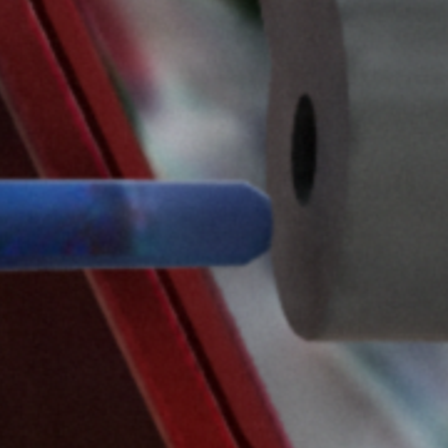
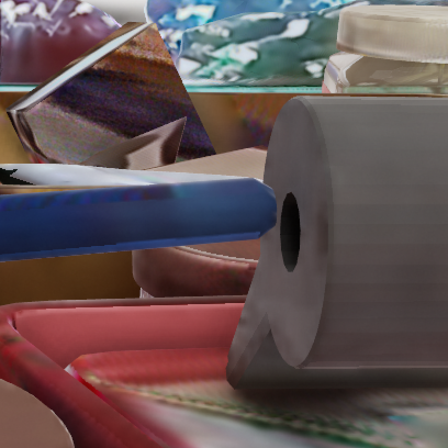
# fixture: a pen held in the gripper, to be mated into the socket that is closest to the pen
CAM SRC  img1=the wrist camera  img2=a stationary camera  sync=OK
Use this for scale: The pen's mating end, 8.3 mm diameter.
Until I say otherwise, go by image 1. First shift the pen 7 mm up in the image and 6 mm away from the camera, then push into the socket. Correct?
Not yet. Swing the pen's rear end 5° towards the camera, pivoting on its leading end. Then make that move, and push it straight in.
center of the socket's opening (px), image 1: [303, 150]
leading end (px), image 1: [269, 223]
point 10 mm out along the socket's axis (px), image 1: [200, 148]
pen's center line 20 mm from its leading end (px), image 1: [53, 224]
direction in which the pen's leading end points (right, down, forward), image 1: [1.00, -0.01, 0.04]
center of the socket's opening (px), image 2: [289, 232]
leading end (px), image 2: [272, 207]
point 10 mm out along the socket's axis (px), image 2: [216, 232]
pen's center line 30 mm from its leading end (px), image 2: [37, 225]
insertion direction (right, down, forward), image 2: [1.00, 0.00, 0.07]
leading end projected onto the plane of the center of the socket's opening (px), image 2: [306, 207]
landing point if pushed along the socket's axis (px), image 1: [315, 224]
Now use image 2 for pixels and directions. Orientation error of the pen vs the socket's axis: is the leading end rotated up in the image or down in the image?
up
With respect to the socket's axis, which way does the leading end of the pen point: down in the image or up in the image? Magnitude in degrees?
up, 5°
